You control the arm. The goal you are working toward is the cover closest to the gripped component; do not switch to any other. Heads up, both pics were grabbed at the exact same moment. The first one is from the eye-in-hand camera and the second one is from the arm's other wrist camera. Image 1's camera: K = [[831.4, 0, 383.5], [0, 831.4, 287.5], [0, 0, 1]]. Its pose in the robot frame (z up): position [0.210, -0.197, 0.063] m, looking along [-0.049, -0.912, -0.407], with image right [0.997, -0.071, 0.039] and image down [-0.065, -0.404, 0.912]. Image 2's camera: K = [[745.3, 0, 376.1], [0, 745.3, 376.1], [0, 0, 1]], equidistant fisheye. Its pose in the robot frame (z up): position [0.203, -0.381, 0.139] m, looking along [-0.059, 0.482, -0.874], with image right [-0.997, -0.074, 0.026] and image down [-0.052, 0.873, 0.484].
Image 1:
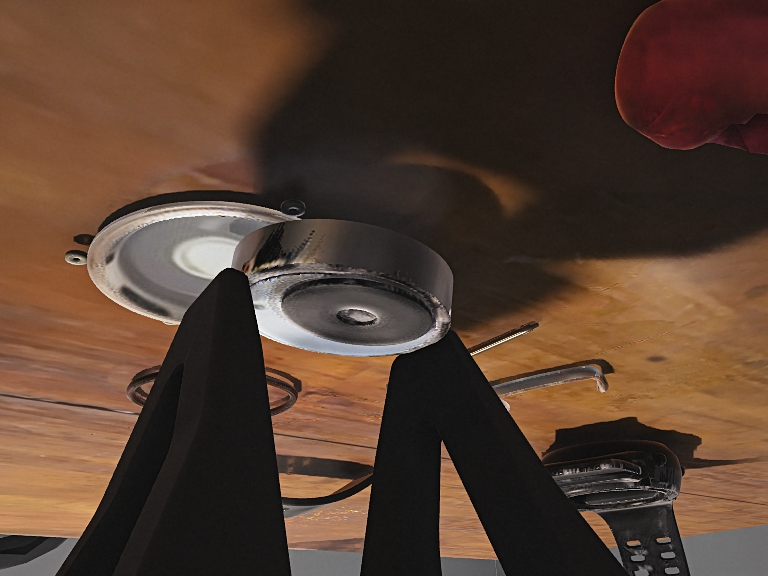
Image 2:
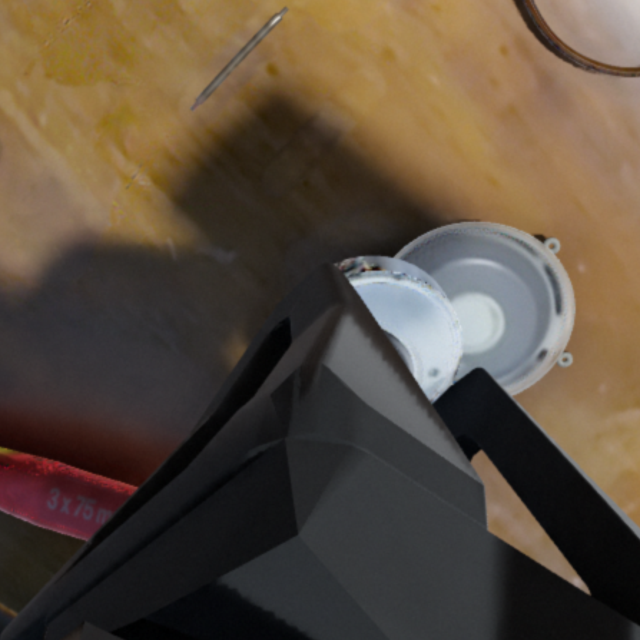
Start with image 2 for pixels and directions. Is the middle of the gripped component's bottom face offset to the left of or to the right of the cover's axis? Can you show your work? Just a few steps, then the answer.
Leading end at (367, 338), cover at (469, 327)
Gap along the axis ≈ 3.9 mm
Pushed straight on, it lands at (367, 329)
Its miss has a component of 101.2 px to the left
Scale that way ≈ 4.94 px/mm
Offset = 101.2 / 4.94 = 20.5 mm
Answer: Left
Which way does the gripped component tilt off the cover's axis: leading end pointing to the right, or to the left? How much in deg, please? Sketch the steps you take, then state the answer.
Leading end at (367, 338)
10 mm back along its center line: (375, 363)
If it were straight, that would be at (368, 362)
The difference has a component of 6.4 px to the right
At about 5.38 px/mm, that's 6.4 / 5.38 = 1.2 mm
Its back end leans asin(1.2 / 10) = 7° that way, so its leading end points to the left
Answer: 7 degrees left
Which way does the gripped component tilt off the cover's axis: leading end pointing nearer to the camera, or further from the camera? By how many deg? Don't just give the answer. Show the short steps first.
If it were straight, the gripped component would be seen about 26° from end-on
It's seen about 29° from end-on
Its back end leans 29 - 26 = 3° further from the camera, so its leading end points nearer to the camera
Answer: 3 degrees nearer
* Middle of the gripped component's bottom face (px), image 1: (343, 274)
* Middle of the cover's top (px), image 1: (219, 266)
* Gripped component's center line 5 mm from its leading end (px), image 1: (339, 303)
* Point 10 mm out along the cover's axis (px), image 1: (216, 322)
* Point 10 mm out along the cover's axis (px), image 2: (477, 349)
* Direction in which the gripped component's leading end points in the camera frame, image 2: [-0.16, -0.51, 0.84]
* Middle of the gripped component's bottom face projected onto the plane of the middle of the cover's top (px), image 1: (342, 252)
